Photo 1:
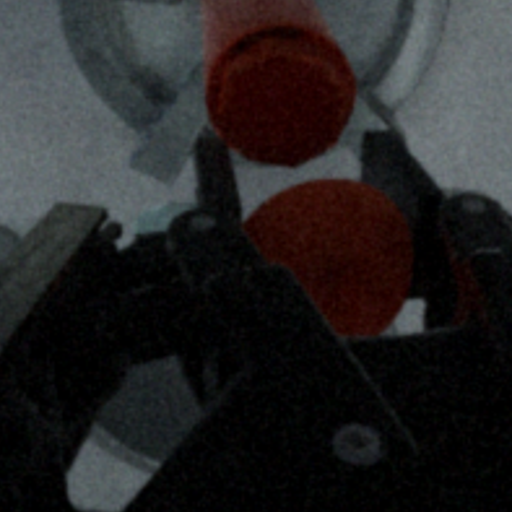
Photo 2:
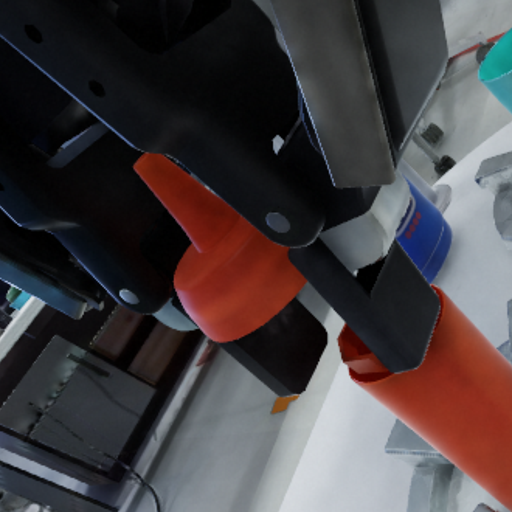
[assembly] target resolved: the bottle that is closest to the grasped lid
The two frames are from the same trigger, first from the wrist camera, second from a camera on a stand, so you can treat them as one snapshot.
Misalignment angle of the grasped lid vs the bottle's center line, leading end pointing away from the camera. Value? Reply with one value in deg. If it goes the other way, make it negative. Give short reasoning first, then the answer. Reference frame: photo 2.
If it were straight, the grasped lid would be seen about 73° from end-on
It's seen about 69° from end-on
Its back end leans 73 - 69 = 4° nearer to the camera, so its leading end points further from the camera
Final answer: +4

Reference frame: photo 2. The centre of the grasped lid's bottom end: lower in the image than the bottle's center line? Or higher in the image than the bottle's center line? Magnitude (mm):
lower, 7.8 mm

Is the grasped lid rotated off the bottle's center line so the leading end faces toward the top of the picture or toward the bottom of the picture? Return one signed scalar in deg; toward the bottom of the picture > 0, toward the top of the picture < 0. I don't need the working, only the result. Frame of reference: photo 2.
+3

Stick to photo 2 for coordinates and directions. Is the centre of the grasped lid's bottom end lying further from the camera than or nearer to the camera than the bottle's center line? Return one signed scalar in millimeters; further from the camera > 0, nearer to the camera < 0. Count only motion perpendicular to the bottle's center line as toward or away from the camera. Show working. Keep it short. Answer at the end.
Photo 2: leading end at [268, 275], bottle at [375, 316]
Photo 1: leading end at [320, 257], bottle at [284, 111]
Let g be the gap along the axis, d the offset away from photo 2's camera, and s the offset downward in photo 2
s ≈ 7.8 mm
In photo 2 it looks 23.2 mm out along the axis: 0.89 g + 0.46 d - 0.01 s = 23.2
In photo 1 it looks 28.3 mm out along the axis: 0.44 g - 0.67 d + 0.6 s = 28.3
Solving: g = 33.1 mm, d = -13.5 mm
Final answer: -13.5
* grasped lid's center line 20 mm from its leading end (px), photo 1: [341, 327]
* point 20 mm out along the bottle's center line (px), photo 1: [290, 156]
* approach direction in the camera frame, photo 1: [0.10, -0.54, 0.83]
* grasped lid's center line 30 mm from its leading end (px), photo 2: [147, 172]
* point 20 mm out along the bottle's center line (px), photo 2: [319, 271]
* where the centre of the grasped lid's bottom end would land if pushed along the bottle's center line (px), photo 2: [376, 356]
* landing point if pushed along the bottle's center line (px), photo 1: [306, 168]

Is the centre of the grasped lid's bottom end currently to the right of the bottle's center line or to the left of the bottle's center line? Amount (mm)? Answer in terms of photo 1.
right, 2.8 mm

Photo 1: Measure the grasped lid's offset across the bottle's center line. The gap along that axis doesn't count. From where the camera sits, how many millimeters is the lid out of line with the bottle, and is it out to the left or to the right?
2.8 mm, to the right
